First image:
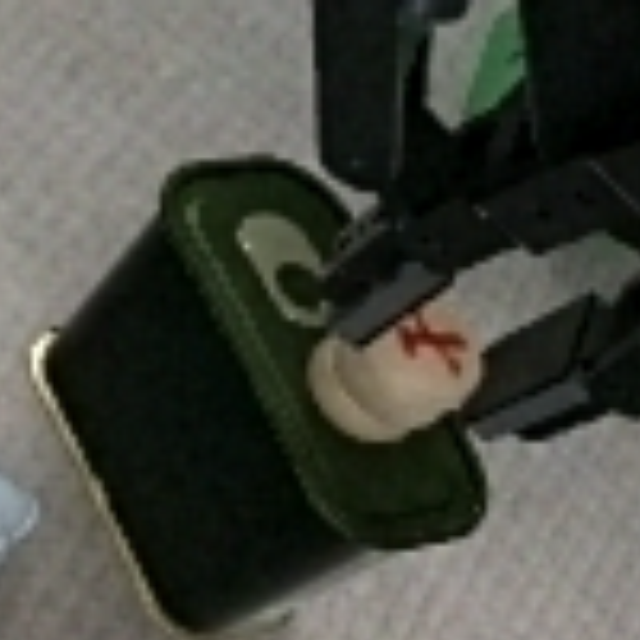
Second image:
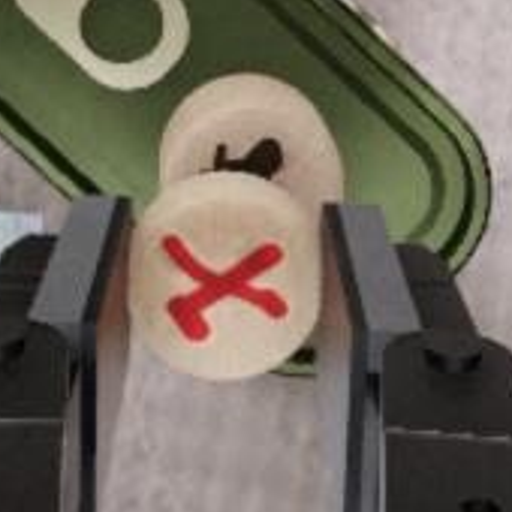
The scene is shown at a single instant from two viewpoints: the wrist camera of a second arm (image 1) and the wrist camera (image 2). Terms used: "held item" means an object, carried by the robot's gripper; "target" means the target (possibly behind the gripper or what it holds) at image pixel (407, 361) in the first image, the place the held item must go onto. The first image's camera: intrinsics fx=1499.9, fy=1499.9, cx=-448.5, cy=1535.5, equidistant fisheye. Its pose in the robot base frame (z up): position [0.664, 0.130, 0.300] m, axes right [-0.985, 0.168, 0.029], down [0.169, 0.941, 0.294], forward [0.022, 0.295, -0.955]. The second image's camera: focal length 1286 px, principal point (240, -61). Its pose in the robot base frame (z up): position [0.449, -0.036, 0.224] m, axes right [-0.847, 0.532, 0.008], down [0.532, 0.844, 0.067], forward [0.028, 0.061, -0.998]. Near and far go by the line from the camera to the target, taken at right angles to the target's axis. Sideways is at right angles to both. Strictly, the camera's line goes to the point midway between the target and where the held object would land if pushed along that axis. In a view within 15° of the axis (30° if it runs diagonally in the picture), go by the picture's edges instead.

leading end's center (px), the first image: (405, 358)
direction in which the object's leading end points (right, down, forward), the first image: [0.01, -0.36, 0.93]
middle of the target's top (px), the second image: (252, 192)
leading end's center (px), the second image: (225, 257)
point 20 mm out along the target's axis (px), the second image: (255, 238)
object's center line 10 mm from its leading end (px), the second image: (224, 290)
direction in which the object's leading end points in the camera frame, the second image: [0.00, -0.15, 0.99]
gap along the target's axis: 8 mm
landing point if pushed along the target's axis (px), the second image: (225, 239)
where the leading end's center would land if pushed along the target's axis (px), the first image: (385, 372)

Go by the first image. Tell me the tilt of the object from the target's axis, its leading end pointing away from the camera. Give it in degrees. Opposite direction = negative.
4

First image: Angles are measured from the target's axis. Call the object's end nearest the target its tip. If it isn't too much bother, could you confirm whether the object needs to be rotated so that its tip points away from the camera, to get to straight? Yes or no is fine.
No

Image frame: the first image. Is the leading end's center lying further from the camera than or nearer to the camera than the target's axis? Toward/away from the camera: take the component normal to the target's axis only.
nearer

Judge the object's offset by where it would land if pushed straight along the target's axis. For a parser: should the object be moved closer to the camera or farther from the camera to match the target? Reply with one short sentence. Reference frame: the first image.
It should be moved farther from the camera.
